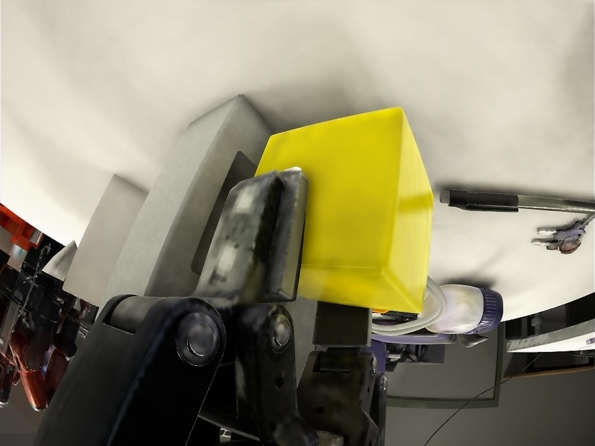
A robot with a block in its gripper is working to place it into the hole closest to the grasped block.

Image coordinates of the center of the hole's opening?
(261, 237)

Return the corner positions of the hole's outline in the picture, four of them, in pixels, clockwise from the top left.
(238, 148), (307, 216), (283, 316), (189, 269)

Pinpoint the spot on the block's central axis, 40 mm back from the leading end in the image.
(388, 220)

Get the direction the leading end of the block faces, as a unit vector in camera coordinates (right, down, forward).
[-0.80, 0.02, 0.59]

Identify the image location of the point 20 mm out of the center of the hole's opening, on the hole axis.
(303, 233)

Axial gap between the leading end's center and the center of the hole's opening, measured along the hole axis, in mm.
10 mm

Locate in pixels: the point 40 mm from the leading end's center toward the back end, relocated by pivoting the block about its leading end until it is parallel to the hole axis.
(389, 209)

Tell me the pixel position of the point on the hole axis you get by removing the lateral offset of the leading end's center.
(281, 235)

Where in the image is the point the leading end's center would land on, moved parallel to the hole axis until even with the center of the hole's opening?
(268, 225)

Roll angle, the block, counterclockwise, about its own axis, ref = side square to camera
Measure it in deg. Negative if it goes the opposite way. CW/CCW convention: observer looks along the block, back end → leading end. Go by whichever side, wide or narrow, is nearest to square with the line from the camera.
-27.4

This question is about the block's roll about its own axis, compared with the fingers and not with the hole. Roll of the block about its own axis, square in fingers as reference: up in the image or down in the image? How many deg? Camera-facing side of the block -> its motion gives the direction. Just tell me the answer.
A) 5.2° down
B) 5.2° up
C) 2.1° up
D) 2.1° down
A

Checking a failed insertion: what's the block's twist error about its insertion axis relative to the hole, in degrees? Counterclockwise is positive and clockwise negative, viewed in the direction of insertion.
3.6°

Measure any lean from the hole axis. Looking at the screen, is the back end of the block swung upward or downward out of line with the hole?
downward

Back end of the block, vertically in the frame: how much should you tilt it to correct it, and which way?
5.2°, up

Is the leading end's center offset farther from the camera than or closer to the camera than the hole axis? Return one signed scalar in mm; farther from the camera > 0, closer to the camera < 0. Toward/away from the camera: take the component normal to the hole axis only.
5

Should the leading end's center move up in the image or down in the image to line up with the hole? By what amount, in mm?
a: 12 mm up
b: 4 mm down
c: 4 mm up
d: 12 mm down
b

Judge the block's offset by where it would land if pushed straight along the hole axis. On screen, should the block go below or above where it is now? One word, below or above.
below

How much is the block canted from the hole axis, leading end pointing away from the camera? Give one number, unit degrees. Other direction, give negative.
2.1

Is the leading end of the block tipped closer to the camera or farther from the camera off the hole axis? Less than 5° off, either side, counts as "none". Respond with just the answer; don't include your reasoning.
none
